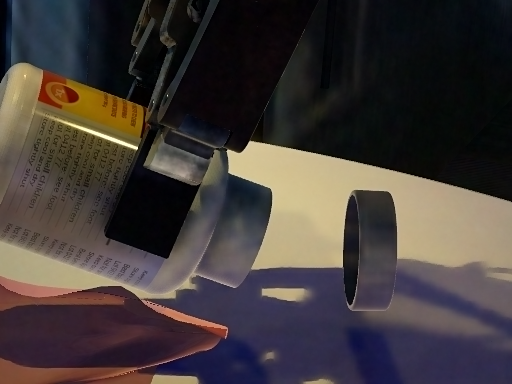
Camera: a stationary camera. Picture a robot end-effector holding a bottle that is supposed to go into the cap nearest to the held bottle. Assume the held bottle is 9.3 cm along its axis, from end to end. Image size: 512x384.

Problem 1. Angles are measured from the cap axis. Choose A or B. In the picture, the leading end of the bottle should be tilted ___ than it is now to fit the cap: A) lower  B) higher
B
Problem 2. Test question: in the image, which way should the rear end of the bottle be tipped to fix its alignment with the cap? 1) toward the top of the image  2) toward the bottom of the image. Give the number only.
2
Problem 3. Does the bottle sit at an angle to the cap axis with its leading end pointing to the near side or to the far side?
far side
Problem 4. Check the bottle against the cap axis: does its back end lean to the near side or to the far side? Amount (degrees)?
8° to the near side
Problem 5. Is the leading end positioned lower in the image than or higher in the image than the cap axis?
higher
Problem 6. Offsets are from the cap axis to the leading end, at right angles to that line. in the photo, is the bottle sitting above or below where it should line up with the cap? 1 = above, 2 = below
1
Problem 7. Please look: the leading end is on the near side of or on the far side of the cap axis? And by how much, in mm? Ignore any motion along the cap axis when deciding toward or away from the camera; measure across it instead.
Hard to tell from this view: probably between 7.0 mm to the near side and 4.0 mm to the far side. I'd look again from closer, or from another side.
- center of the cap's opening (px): (351, 250)
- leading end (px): (251, 237)
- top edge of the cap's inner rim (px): (352, 194)
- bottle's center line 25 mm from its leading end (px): (180, 212)
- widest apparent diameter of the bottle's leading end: 106 px
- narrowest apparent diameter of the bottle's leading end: 24 px
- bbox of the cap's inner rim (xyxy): [343, 194, 359, 305]
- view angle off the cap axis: 82°
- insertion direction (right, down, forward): [1.00, 0.03, 0.09]
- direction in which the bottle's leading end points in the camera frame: [0.92, 0.33, 0.22]
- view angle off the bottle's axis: 77°
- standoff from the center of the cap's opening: 33.6 mm
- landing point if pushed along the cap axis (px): (352, 240)
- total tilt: 20°
